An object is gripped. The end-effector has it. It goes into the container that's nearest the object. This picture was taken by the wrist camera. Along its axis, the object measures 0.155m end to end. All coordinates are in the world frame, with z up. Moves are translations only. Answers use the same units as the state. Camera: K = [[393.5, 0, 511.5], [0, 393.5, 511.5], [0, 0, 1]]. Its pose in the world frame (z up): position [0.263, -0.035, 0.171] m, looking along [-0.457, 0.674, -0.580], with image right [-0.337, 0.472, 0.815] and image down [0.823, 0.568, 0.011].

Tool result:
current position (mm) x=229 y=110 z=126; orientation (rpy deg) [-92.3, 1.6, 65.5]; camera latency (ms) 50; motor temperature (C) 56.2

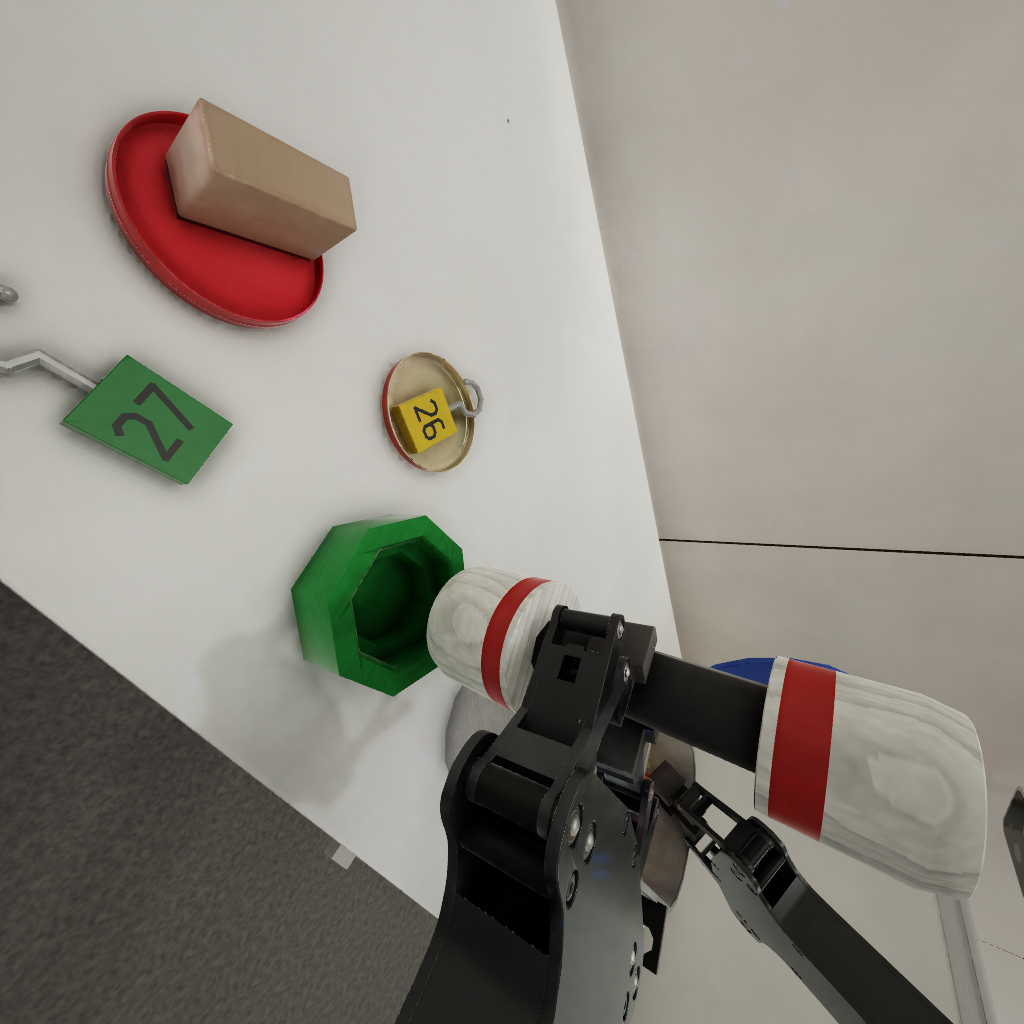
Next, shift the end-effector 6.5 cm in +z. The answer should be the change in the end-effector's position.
x=0 y=0 z=65
